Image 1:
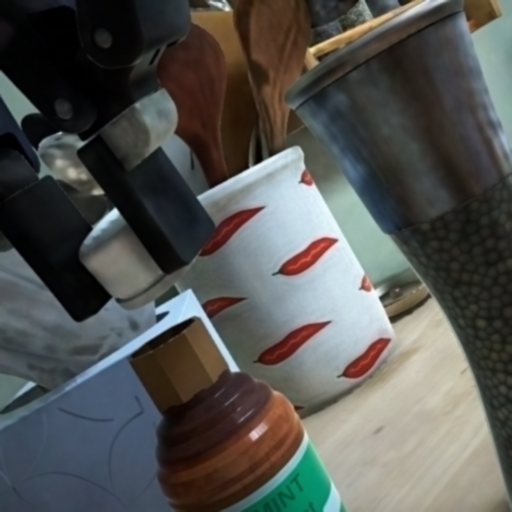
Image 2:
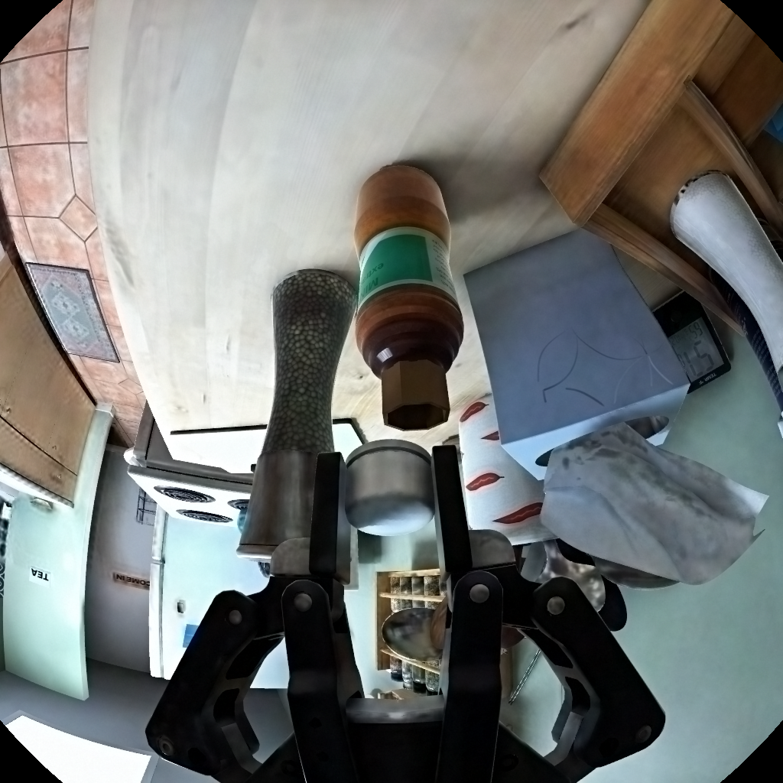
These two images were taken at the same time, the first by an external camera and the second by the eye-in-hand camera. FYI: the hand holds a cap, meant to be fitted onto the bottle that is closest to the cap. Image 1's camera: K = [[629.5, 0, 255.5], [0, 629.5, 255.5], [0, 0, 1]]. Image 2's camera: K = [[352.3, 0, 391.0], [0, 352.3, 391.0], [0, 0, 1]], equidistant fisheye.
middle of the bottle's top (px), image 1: [162, 338]

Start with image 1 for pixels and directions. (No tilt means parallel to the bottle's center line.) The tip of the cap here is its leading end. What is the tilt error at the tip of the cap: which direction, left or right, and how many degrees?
Right, 13°

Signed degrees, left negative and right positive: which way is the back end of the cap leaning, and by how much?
-13°
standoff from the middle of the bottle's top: 16.8 mm

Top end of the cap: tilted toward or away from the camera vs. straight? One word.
toward

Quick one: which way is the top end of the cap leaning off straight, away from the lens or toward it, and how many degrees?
Toward the lens, 15°
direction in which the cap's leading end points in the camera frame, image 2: [-0.03, -0.65, 0.76]
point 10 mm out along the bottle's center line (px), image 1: [144, 308]
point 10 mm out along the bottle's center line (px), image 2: [418, 444]
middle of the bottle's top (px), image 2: [416, 417]
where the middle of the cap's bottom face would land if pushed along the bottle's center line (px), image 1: [193, 321]
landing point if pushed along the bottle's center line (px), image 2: [387, 422]
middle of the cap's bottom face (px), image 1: [163, 270]
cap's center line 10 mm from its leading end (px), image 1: [138, 244]

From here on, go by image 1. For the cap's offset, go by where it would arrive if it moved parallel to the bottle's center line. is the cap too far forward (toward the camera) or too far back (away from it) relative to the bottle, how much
too far forward, 4.4 mm

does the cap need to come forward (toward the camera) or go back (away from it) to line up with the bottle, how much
back, 4.4 mm
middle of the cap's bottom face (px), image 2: [389, 467]

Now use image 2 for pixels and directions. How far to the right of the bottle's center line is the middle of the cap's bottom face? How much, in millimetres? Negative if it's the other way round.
-10.3

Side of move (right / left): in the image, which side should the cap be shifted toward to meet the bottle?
Right
